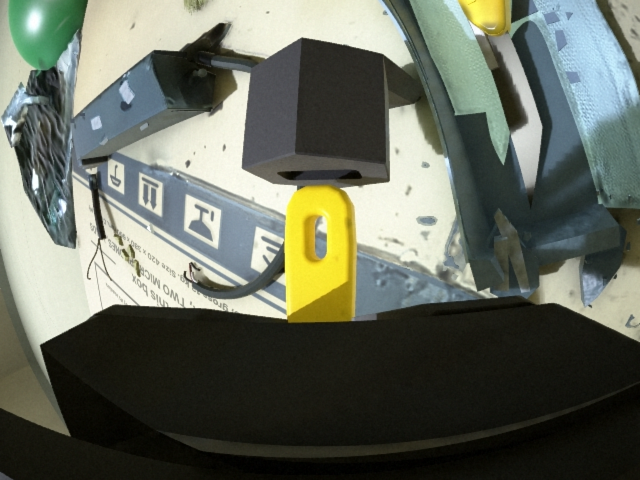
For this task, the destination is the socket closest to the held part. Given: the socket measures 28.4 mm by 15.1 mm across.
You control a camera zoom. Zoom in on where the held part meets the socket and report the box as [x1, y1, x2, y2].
[200, 110, 400, 310]
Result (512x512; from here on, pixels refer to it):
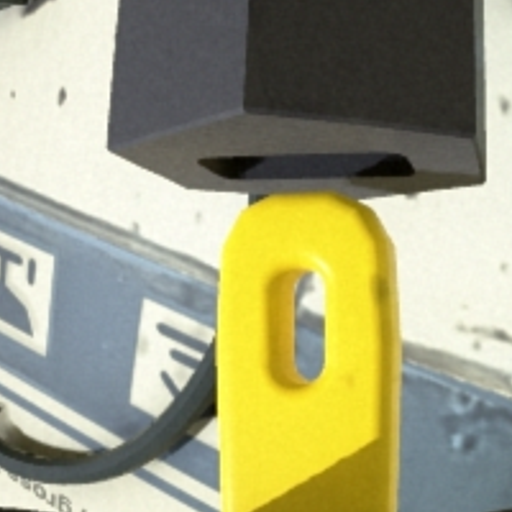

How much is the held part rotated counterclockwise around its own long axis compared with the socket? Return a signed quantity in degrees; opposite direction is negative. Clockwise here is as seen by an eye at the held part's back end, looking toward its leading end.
2

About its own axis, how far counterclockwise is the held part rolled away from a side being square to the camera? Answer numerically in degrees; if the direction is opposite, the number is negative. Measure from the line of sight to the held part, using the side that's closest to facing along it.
17

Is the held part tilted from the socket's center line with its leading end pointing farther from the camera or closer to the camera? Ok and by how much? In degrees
0 deg
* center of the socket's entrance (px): [307, 167]
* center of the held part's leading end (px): [308, 195]
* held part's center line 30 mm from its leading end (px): [309, 419]
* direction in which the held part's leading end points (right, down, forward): [0.00, -1.00, 0.01]
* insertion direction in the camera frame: [0.03, -1.00, 0.02]
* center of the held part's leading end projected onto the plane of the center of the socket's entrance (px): [309, 167]
